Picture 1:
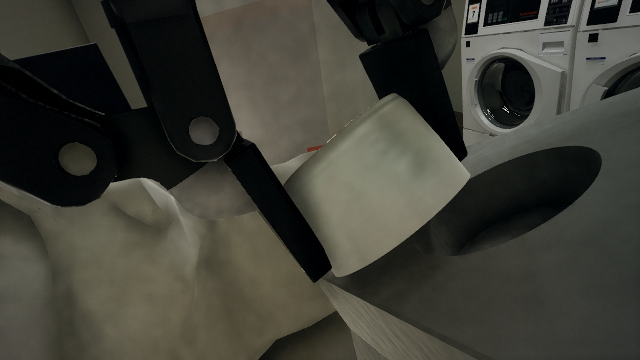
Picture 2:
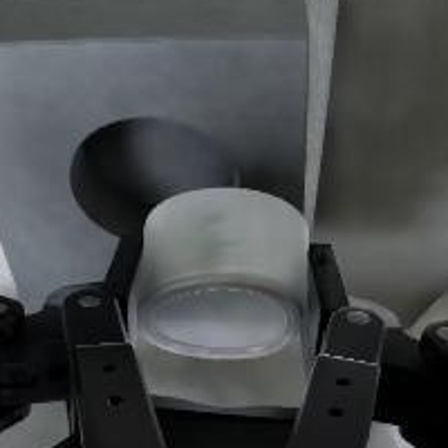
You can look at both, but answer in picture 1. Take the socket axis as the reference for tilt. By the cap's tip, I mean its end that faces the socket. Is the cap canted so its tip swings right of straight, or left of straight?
Right

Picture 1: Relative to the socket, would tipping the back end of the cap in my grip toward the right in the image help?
Yes

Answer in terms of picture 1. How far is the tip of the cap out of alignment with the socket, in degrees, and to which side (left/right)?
5 degrees, right

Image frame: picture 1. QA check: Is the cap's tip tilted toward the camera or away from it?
The tip is tilted 8° toward the camera.

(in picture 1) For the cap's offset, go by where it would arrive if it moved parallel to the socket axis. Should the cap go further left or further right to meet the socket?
right

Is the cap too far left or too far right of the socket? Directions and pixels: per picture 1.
left
